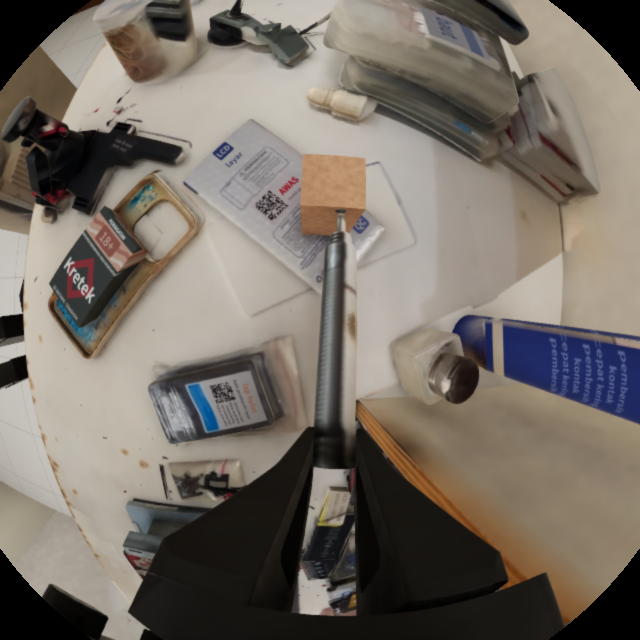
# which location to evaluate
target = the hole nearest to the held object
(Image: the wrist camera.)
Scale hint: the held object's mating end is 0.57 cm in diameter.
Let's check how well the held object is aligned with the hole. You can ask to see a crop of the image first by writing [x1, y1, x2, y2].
[300, 180, 400, 280]
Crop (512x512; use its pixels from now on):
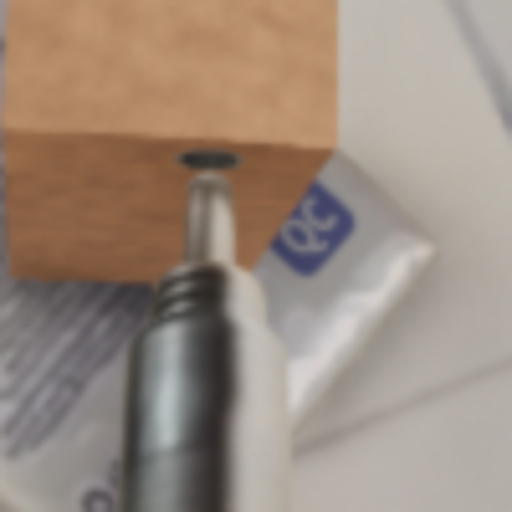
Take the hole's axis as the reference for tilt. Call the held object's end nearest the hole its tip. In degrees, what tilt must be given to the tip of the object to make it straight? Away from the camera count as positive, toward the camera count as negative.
-28°
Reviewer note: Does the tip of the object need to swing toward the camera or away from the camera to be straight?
The tip needs to swing 28° toward the camera.
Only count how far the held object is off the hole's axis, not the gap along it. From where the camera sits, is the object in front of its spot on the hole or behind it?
in front
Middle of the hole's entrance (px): [209, 160]
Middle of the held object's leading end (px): [210, 188]
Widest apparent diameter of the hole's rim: 58 px
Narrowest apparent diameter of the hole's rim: 18 px
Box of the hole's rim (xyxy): [180, 151, 237, 169]
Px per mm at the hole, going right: 8.5
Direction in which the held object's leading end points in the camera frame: [0.06, -0.91, 0.40]
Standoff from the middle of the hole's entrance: 4.6 mm
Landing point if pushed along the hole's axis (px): [210, 151]
